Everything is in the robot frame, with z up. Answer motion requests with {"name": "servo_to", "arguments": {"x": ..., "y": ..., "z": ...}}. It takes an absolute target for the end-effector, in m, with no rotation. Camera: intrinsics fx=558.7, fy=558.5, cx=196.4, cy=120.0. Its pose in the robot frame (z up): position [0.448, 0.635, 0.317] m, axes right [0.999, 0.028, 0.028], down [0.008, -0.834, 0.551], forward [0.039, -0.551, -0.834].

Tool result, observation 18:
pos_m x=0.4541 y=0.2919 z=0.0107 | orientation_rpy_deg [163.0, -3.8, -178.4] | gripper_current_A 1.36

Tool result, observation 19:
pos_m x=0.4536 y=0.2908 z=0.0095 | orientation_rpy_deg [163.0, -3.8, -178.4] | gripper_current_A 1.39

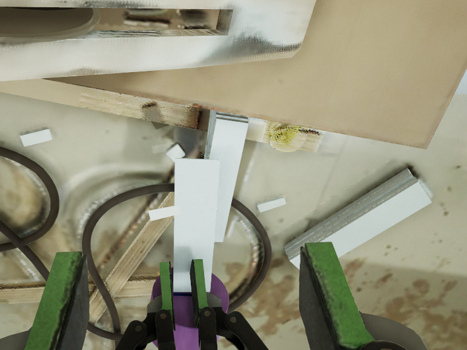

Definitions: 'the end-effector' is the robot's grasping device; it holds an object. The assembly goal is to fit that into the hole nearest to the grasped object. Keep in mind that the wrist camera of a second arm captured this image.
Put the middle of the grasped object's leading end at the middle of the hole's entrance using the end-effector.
{"name": "servo_to", "arguments": {"x": 0.4531, "y": 0.2890, "z": 0.0113}}

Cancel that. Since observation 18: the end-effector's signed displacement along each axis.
x=-0.0005 y=-0.0011 z=-0.0012
